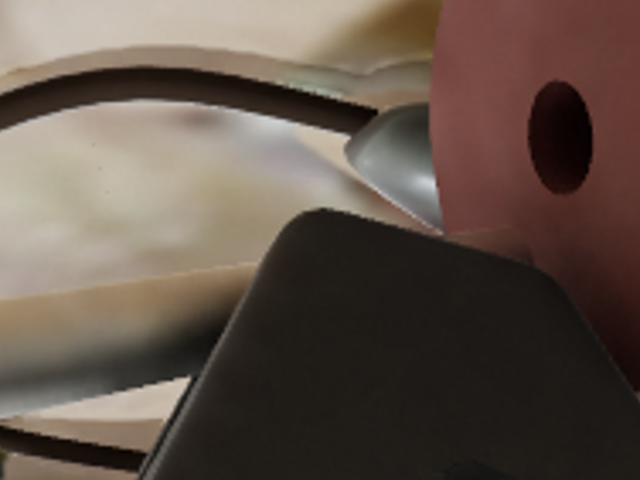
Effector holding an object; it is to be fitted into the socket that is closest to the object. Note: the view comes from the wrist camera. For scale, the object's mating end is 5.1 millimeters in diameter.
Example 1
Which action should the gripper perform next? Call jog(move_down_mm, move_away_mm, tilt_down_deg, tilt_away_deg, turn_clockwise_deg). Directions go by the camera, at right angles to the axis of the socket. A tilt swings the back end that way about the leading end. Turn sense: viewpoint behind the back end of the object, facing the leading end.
jog(-6.2, -2.5, -2, 0, 0)
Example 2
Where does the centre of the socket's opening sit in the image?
(559, 138)
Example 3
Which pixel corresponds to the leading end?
(512, 264)
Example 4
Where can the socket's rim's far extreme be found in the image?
(528, 144)
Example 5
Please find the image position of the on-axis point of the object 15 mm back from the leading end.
(249, 313)
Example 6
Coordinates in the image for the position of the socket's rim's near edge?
(592, 132)
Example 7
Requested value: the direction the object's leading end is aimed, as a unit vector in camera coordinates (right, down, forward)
[0.89, -0.17, 0.43]
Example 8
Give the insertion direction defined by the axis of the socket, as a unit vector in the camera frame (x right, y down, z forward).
[0.89, -0.13, 0.43]
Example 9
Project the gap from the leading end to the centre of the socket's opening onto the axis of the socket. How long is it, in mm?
2.1 mm
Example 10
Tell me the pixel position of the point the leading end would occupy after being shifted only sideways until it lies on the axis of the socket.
(525, 141)
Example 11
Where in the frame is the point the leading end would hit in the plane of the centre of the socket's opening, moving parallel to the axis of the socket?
(545, 260)
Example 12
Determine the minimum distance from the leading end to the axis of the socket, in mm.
6.7
